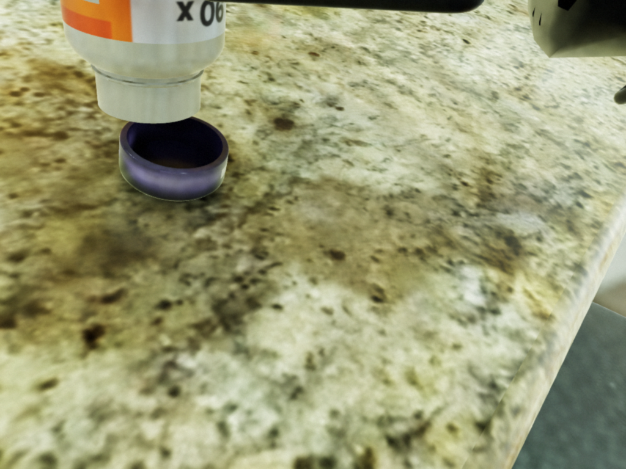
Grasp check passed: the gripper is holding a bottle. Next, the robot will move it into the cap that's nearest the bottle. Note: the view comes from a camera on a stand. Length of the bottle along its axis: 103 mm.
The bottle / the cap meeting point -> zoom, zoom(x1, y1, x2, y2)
zoom(10, 0, 270, 260)
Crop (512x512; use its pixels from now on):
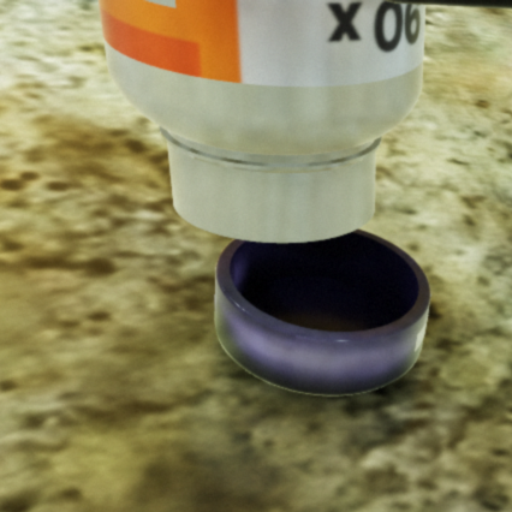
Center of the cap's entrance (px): [326, 275]
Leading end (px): [276, 202]
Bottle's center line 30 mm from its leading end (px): [269, 28]
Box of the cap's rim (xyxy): [229, 225, 418, 331]
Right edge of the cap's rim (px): [419, 287]
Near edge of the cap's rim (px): [324, 331]
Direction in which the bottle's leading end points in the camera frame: [-0.13, 0.81, 0.57]
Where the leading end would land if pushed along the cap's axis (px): [272, 268]
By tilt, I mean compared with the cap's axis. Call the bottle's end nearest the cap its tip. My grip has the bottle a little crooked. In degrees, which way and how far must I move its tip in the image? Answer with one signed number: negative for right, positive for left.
5.6°
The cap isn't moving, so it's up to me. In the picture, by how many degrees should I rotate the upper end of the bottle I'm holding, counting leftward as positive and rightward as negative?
-5.6°
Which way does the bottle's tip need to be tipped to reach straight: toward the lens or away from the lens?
Away from the lens, by 7.9°.
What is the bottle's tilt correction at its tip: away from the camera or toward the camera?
The tip needs 7.9° away from the camera.
